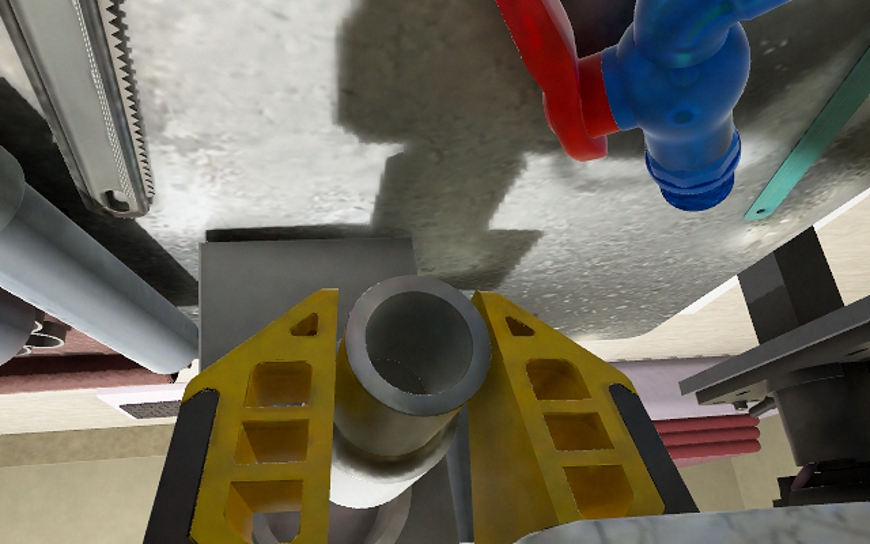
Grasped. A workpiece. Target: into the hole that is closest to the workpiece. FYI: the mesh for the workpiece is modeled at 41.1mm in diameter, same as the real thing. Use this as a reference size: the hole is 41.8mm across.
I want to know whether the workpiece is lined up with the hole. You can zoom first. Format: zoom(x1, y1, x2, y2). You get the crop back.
zoom(170, 164, 550, 544)
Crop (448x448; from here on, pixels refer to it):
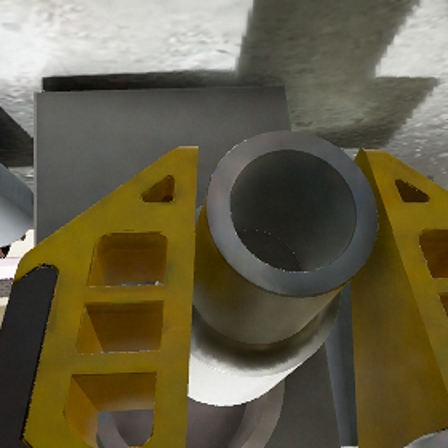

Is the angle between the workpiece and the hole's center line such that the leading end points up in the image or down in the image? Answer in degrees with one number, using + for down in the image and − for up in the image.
4.4

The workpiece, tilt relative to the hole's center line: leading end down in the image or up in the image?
down

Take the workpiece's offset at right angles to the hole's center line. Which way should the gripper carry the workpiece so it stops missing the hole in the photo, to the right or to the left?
It should carry it to the left.

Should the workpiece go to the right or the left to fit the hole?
It should go to the left.

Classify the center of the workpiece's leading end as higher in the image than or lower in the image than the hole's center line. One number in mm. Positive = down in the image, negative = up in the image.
-14.8

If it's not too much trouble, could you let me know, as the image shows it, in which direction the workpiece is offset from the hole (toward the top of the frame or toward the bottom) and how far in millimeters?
Toward the top of the frame, 14.8 mm
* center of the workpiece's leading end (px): (225, 325)
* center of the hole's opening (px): (190, 382)
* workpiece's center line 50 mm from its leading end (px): (258, 269)
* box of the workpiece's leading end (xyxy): [148, 252, 298, 405]
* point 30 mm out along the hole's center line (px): (202, 371)
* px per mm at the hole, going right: 3.8
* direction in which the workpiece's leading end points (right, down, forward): [-0.24, 0.48, 0.84]
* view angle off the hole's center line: 6.7°
